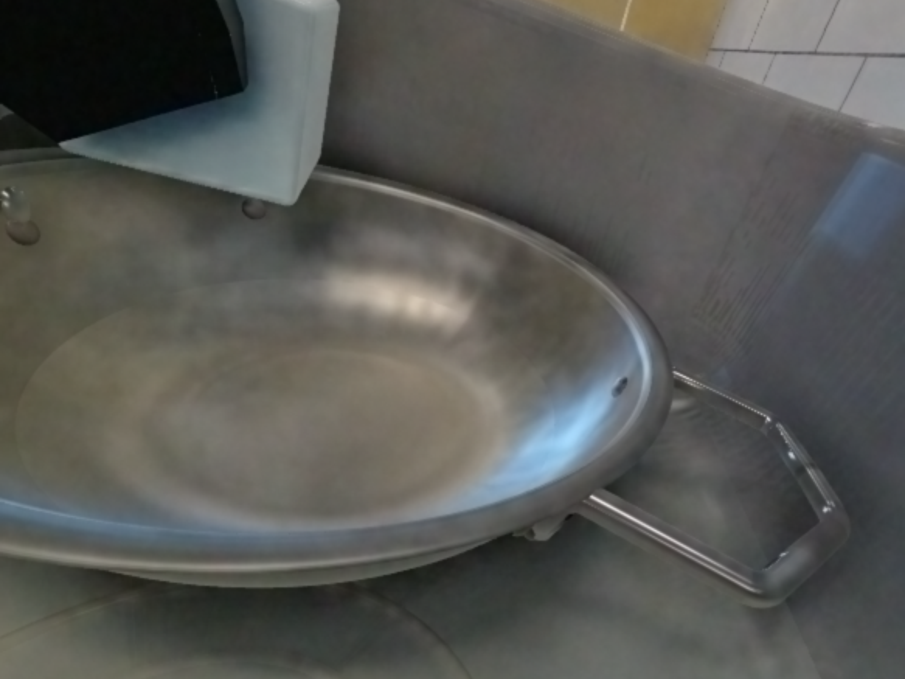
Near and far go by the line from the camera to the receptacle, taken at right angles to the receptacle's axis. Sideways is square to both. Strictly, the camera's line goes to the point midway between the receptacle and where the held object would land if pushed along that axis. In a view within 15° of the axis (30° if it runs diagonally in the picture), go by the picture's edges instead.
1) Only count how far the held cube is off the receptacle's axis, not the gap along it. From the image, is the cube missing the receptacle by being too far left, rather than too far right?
Yes
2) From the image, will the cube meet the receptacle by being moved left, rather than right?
No
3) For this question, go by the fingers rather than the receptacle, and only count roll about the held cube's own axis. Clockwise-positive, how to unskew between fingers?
-5°
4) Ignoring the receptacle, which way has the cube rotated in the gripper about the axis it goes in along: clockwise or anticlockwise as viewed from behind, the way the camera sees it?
clockwise
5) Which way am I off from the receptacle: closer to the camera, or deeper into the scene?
Deeper into the scene.
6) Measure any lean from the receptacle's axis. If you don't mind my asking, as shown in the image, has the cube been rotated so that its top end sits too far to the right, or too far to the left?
Its top end sits 4° too far to the right.
